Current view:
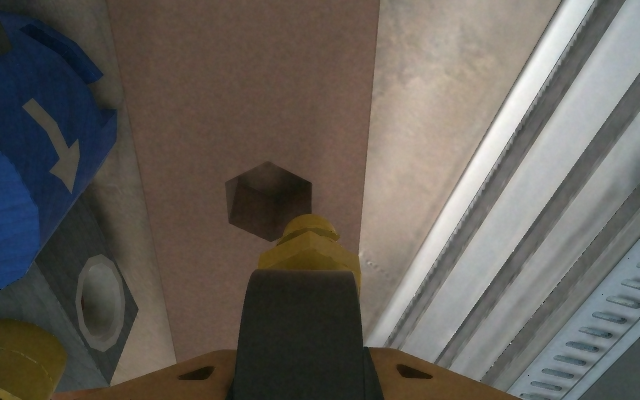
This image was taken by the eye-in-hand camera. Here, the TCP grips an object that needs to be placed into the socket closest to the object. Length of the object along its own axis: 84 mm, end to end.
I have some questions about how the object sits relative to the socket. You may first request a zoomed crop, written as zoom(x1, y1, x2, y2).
zoom(120, 60, 460, 400)
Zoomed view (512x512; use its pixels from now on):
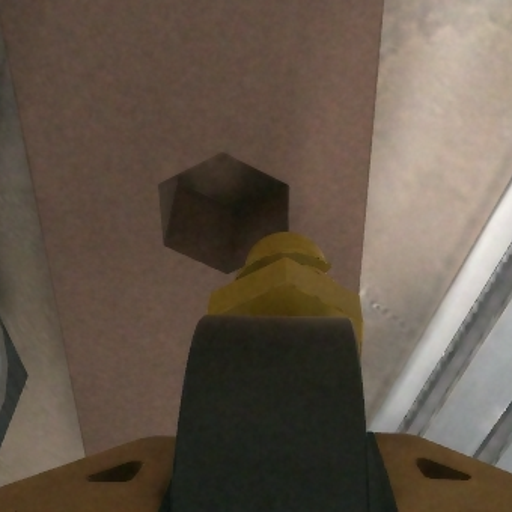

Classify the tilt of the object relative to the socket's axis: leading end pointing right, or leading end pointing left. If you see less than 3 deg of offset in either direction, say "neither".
neither

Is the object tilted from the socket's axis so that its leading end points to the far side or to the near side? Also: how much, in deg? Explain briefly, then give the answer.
If it were straight, the object would be seen about 37° from end-on
It's seen about 31° from end-on
Its rear end leans 37 - 31 = 6° to the near side, so its leading end points to the far side
Final answer: 6 deg to the far side

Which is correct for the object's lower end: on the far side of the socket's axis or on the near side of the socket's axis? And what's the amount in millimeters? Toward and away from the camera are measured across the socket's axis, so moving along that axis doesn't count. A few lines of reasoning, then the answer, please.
Leading end at (285, 262), socket at (225, 216)
Gap along the axis ≈ 11.8 mm
Pushed straight in, it lands at (285, 226)
Its miss has a component of 7.3 px to the far side
Scale that way ≈ 4.12 px/mm
Offset = 7.3 / 4.12 = 1.8 mm
Final answer: 1.8 mm to the far side

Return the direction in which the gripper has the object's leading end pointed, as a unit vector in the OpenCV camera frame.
[-0.01, -0.45, 0.89]
